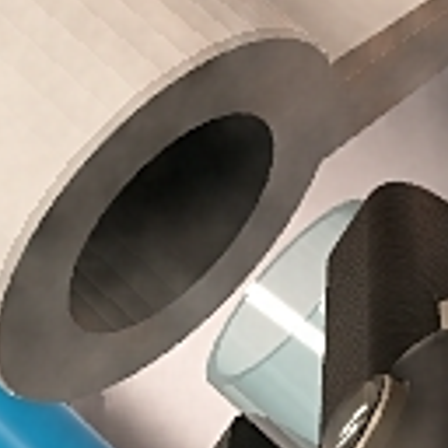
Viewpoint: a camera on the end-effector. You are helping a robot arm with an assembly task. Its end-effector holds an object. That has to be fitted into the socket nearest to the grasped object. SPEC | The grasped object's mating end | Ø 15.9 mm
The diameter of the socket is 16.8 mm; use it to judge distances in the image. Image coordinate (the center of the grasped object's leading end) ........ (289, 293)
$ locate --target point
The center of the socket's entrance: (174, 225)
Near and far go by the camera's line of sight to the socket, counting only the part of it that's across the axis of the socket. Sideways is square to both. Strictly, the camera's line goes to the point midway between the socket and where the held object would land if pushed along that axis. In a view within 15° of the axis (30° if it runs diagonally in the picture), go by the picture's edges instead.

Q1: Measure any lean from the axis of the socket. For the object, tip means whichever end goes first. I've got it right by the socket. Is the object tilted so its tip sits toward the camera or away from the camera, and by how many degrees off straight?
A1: Tip toward the camera, 6°
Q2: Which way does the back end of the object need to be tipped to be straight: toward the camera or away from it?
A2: The back end needs to be tipped toward the camera.
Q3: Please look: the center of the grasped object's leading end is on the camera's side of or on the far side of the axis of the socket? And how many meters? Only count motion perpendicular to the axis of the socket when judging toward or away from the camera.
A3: far side, 0.0110 m
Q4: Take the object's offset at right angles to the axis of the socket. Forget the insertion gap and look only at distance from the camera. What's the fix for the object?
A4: Move it toward the camera.
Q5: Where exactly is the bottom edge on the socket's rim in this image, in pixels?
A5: (80, 329)
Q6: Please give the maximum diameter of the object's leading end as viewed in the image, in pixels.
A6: 241 px
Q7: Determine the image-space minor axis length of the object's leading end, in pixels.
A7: 67 px
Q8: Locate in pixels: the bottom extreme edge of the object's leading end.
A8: (210, 385)
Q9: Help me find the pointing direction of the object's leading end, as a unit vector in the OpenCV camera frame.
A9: [-0.73, -0.59, 0.34]
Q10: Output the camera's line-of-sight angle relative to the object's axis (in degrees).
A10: 74°
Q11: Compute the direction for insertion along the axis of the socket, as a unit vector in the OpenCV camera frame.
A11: [-0.69, -0.58, 0.44]
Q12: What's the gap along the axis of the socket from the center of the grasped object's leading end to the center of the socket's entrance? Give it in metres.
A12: 0.0042 m
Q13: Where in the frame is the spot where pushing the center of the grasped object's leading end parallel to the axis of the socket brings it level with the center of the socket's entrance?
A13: (245, 254)
